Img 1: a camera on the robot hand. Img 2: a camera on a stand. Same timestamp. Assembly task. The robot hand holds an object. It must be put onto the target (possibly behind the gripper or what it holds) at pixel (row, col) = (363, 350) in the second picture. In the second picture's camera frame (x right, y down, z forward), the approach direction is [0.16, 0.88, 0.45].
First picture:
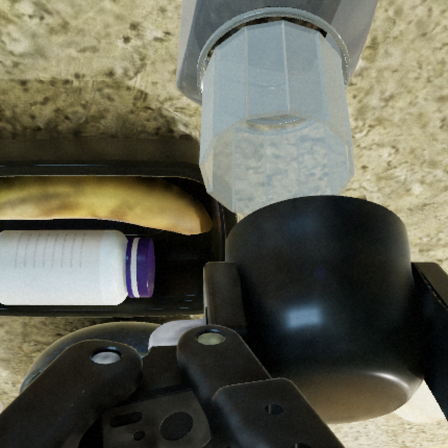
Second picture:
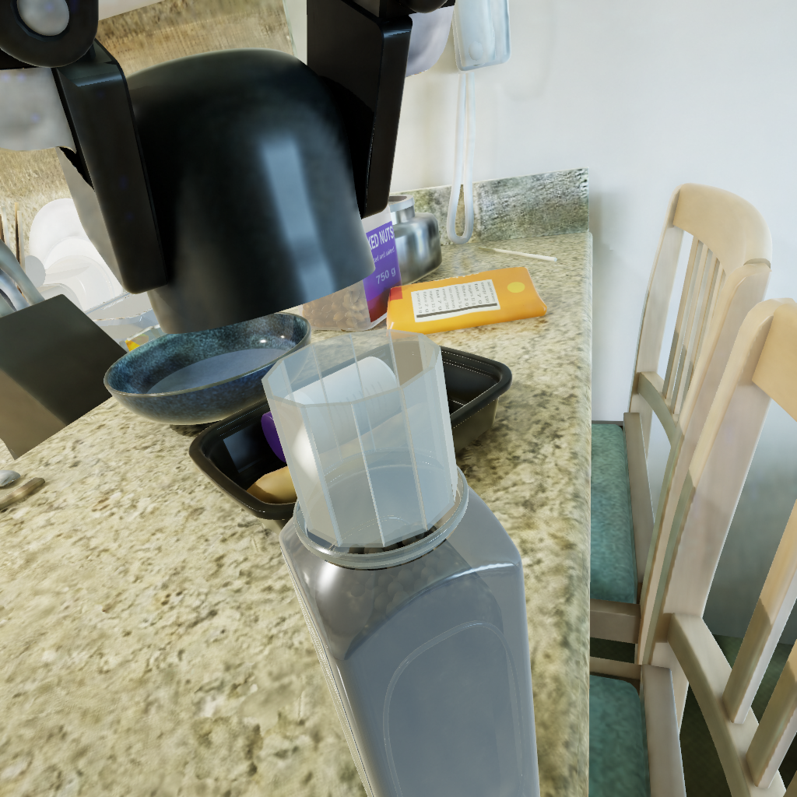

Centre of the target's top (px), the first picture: (277,170)
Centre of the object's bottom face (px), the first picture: (314,247)
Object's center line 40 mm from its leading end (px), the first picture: (325,397)
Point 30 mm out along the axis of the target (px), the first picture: (281,261)
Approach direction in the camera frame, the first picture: [0.03, -0.80, 0.60]
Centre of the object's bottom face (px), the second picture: (271,295)
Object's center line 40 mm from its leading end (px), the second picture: (201,89)
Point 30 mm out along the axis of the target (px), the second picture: (320,227)
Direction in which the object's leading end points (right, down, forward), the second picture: [0.24, 0.90, 0.36]
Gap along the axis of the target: 0.0175 m
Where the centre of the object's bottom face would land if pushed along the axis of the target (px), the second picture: (291,369)
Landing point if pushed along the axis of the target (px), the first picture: (310,196)
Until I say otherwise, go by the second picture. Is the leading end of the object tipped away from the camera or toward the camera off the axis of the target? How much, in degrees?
Toward, 6°
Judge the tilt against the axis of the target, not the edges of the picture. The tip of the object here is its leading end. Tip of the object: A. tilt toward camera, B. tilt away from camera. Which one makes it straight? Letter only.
B
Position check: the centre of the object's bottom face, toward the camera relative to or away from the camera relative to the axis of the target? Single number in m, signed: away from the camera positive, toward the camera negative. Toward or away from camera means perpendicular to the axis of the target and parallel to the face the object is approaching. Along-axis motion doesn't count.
0.0047
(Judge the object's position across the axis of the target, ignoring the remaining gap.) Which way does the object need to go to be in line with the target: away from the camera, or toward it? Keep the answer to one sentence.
It needs to go toward the camera.
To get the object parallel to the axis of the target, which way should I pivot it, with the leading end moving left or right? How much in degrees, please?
Left, 4°
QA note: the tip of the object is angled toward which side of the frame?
Right
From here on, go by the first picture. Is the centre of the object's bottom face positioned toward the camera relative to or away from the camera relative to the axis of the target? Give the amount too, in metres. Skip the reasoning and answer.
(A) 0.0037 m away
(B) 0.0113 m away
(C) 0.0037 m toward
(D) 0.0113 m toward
B
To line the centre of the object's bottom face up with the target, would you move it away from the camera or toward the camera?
Toward
